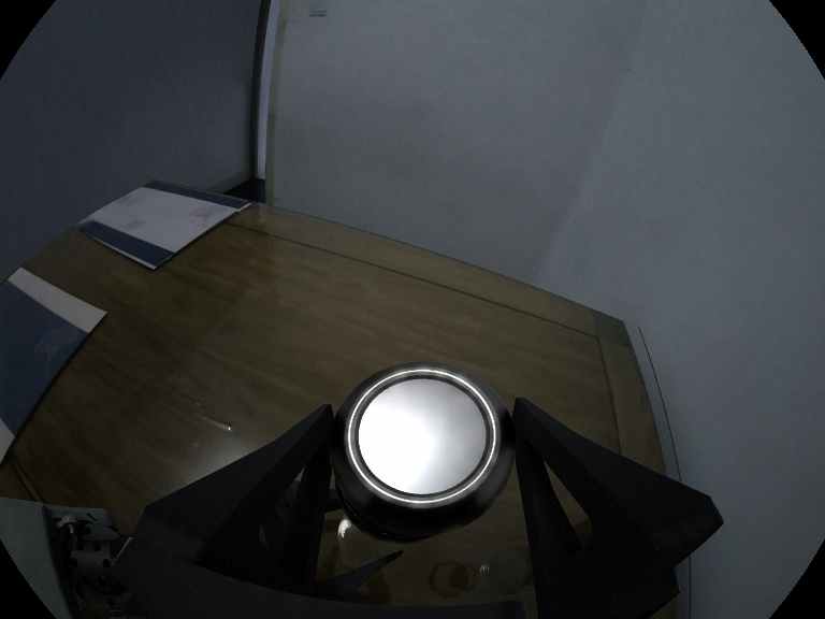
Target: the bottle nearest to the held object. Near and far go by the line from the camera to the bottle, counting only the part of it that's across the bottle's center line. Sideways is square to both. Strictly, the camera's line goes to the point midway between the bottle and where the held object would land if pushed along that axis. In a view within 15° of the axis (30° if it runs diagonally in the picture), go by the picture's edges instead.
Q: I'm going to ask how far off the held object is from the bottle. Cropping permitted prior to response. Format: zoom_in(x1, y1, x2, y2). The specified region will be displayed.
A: zoom_in(290, 280, 610, 600)
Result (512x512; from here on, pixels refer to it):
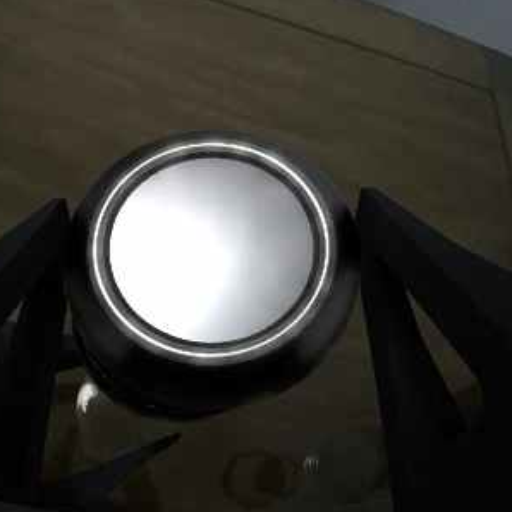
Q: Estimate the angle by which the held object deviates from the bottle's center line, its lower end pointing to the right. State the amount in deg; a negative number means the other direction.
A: 10
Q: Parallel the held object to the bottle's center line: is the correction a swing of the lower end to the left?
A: yes
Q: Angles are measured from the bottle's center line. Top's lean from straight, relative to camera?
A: 10° toward the camera.
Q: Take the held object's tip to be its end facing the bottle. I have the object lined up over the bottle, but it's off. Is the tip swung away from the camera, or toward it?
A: Away from the camera.
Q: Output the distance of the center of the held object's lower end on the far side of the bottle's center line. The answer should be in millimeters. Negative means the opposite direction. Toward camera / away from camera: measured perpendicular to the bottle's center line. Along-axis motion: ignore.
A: 0.3
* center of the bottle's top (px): (183,311)
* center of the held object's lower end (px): (212,264)
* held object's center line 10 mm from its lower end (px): (211,247)
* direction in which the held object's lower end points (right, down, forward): [0.03, 0.70, 0.71]
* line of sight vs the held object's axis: 21°
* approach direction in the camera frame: [-0.20, 0.74, 0.65]
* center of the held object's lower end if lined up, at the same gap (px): (209,264)
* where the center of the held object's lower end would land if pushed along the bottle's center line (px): (185,311)
